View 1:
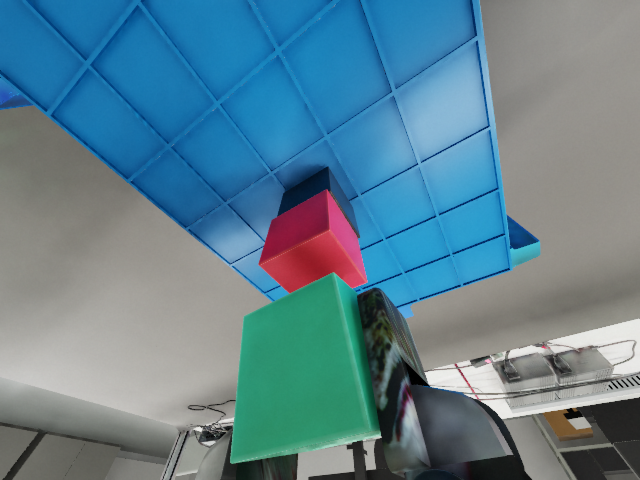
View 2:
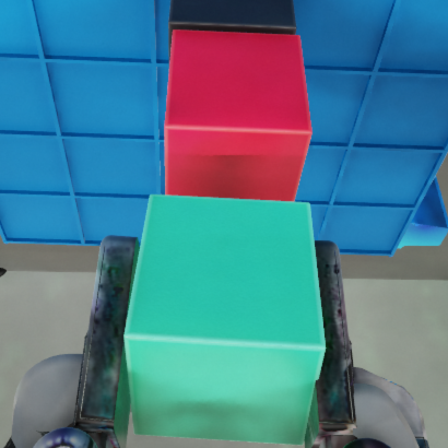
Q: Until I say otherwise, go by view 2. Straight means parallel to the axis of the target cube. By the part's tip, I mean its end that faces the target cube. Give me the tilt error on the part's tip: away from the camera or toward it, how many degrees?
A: Away from the camera, 11°
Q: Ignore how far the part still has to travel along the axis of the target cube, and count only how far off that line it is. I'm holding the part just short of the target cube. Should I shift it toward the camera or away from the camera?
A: I should shift it toward the camera.
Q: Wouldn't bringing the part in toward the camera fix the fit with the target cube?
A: Yes
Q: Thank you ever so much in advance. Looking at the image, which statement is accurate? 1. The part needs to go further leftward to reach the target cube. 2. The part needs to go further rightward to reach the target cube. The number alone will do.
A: 2
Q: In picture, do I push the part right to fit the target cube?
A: Yes
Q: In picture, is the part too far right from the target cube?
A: No
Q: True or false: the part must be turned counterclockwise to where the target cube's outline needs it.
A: False
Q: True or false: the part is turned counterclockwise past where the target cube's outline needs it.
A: True
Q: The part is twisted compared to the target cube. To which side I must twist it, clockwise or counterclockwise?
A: Clockwise
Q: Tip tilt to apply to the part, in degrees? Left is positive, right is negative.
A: +2°
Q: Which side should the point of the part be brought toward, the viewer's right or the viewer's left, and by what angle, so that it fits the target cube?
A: The viewer's left, 2°
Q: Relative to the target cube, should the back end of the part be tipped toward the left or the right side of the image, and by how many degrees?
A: Toward the right side, 2 degrees
